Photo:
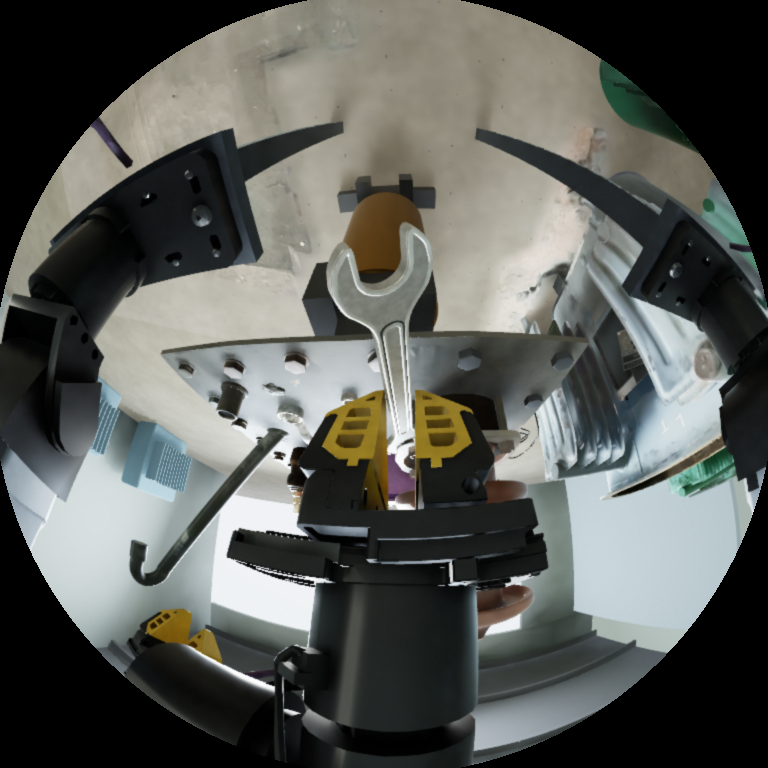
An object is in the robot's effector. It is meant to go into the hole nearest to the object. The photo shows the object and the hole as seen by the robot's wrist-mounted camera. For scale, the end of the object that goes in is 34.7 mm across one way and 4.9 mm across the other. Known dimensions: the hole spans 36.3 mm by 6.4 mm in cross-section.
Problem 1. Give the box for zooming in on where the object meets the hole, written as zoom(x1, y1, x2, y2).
zoom(260, 340, 490, 570)
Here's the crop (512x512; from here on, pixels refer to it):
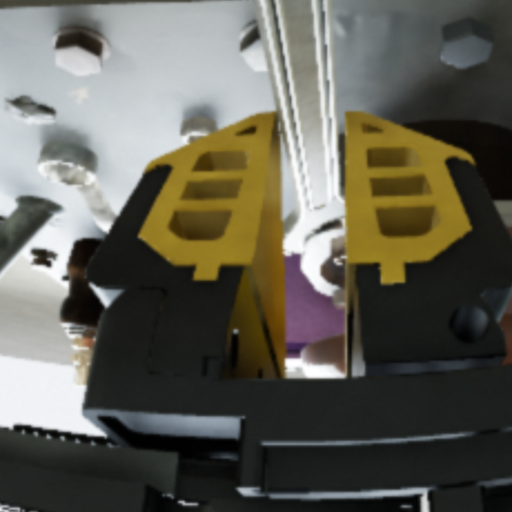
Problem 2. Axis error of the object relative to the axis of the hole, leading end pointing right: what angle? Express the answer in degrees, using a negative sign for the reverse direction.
+2
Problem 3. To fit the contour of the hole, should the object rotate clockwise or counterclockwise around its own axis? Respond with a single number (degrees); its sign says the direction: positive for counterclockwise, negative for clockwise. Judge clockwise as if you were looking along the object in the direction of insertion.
-27
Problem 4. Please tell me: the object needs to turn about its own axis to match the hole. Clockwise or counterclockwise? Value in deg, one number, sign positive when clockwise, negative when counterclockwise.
+27
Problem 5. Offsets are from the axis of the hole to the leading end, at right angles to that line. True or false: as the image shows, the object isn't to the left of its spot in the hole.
True
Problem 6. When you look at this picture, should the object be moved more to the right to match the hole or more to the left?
left
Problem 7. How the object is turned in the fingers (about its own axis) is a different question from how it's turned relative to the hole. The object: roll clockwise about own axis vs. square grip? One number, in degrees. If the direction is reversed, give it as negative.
-27
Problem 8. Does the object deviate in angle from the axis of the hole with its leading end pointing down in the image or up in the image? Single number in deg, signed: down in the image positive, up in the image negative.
-3
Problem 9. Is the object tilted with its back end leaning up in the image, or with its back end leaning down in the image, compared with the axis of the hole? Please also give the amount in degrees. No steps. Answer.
3° down
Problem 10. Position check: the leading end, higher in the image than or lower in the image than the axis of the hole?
Higher
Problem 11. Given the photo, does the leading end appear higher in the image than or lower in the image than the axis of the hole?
Higher
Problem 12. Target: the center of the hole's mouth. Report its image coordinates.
(311, 348)
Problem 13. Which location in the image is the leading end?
(322, 234)
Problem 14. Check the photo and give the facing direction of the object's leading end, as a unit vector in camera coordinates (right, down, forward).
[0.11, 0.49, 0.86]
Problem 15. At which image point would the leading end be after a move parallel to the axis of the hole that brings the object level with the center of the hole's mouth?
(324, 316)
